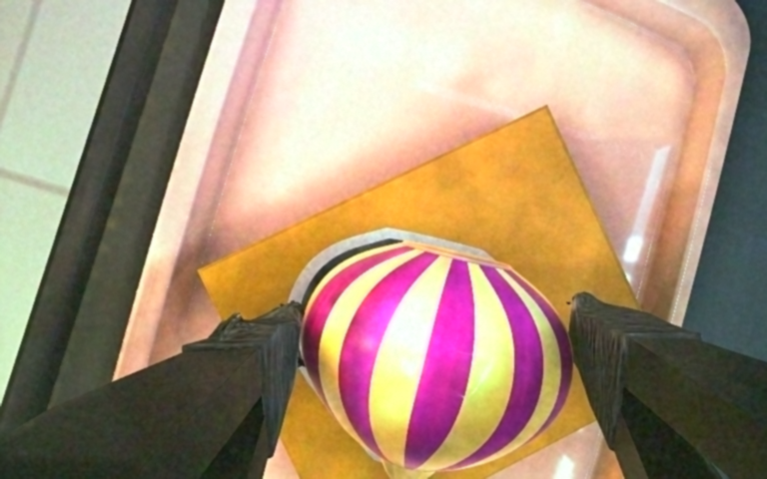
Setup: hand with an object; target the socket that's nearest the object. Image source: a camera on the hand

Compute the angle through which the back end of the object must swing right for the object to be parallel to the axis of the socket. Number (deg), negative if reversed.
+6.6
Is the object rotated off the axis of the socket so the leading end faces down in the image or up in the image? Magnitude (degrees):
up, 2.5 deg
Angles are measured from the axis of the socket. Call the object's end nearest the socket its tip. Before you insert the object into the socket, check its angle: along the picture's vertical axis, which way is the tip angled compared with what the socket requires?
Up
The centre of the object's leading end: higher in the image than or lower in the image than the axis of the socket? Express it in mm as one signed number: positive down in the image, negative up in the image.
-0.3
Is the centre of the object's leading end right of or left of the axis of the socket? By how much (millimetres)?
right, 0.3 mm
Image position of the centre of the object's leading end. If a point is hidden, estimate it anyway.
(433, 350)
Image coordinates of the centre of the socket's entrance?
(414, 335)
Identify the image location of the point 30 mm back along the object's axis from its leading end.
(443, 386)
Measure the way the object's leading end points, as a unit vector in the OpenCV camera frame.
[0.01, -0.05, 1.00]
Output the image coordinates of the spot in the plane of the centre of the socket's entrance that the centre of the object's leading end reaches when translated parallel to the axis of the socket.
(415, 334)
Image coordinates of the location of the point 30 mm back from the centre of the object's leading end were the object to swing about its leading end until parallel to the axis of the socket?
(463, 378)
